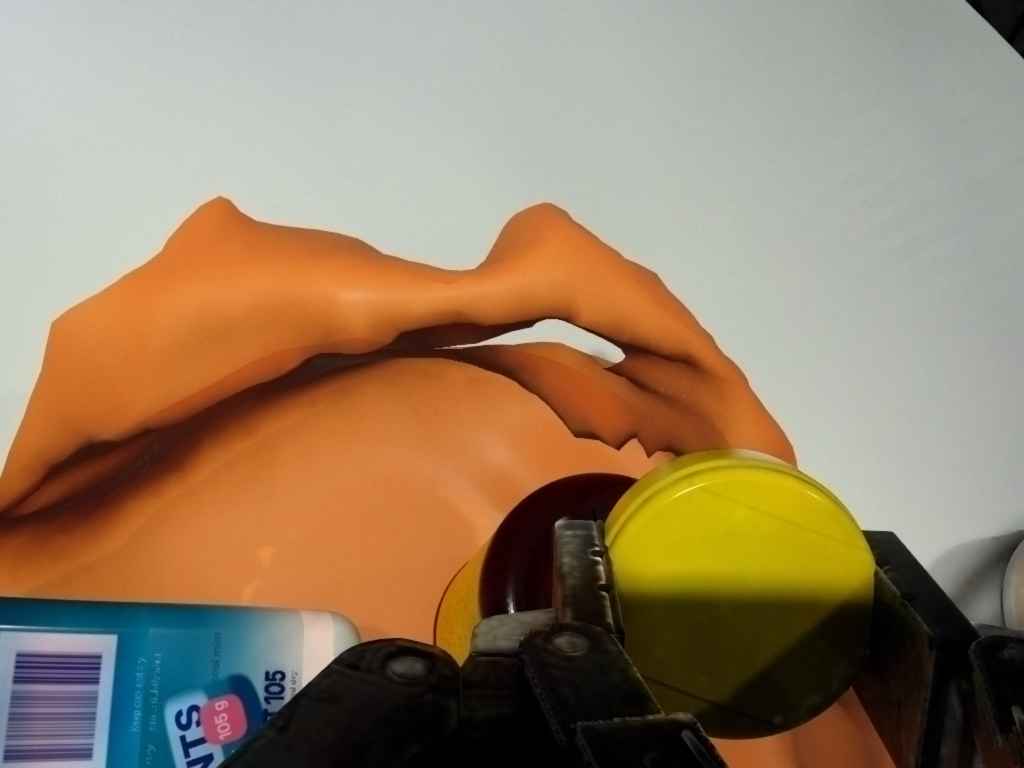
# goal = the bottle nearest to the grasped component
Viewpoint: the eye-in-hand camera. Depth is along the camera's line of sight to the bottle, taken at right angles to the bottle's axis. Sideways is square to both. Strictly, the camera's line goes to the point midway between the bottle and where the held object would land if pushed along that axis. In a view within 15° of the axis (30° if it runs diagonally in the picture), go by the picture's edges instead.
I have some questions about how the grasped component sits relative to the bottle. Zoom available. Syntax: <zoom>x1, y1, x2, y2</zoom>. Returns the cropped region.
<zoom>380, 228, 920, 768</zoom>
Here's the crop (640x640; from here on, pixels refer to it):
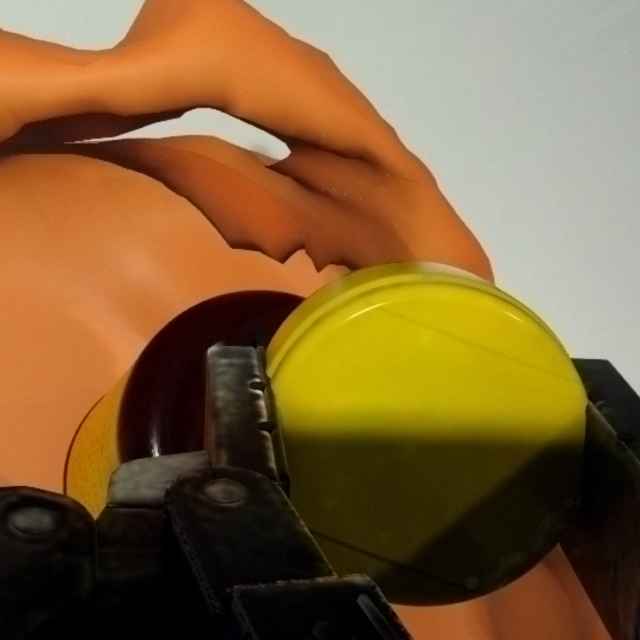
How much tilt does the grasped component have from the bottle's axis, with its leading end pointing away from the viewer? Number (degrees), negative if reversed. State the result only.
+23
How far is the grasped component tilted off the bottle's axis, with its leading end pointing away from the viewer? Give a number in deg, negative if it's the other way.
+23
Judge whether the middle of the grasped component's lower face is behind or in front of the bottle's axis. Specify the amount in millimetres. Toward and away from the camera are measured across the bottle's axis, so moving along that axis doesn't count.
behind, 3 mm
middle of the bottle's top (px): (316, 413)
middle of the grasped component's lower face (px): (406, 412)
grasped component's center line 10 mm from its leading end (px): (420, 438)
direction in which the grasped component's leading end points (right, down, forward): [0.02, -0.14, 0.99]
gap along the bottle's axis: 22 mm
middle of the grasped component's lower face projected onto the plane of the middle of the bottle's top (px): (350, 436)
